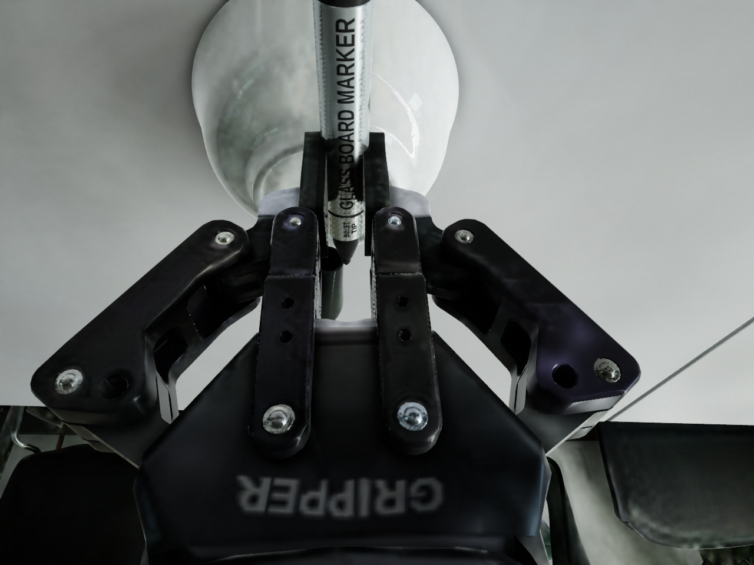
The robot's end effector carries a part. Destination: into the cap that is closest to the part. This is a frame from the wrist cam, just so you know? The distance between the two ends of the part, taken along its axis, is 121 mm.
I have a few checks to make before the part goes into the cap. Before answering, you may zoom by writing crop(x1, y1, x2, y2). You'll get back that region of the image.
crop(290, 210, 390, 310)
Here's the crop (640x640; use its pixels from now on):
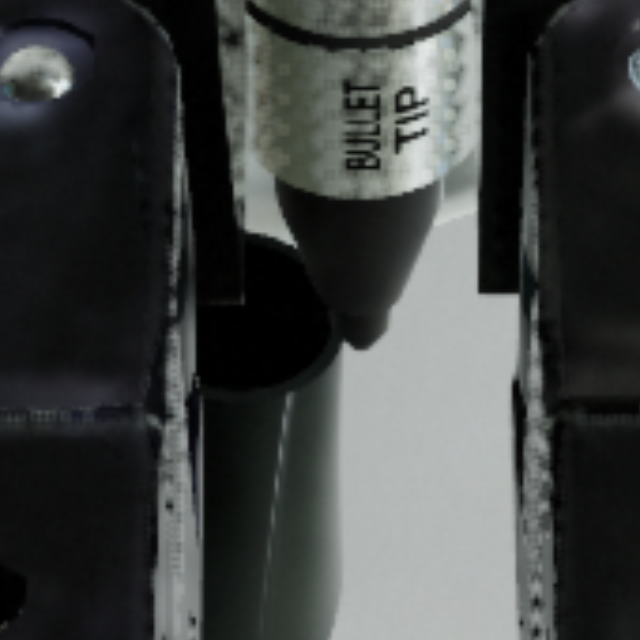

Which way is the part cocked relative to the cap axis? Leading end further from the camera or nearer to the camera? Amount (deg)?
further, 2 degrees

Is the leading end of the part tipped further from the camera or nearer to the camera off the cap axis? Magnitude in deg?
further, 2 degrees

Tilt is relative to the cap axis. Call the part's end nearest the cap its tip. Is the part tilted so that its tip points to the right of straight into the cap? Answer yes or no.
yes

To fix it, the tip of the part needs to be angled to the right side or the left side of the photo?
It needs to be angled to the left side.

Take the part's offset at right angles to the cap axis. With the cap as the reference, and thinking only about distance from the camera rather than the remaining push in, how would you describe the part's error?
Closer to the camera than the target

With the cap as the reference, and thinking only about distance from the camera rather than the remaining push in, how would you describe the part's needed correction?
Further from the camera

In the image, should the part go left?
Yes

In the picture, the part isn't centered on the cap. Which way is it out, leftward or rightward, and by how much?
Rightward, 8.7 mm
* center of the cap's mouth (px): [234, 314]
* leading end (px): [361, 344]
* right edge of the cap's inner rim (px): [332, 326]
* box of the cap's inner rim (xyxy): [136, 240, 331, 390]
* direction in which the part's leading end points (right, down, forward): [-0.04, 0.58, 0.81]
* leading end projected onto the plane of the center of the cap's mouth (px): [351, 411]
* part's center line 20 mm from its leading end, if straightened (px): [393, 135]
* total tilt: 6 degrees
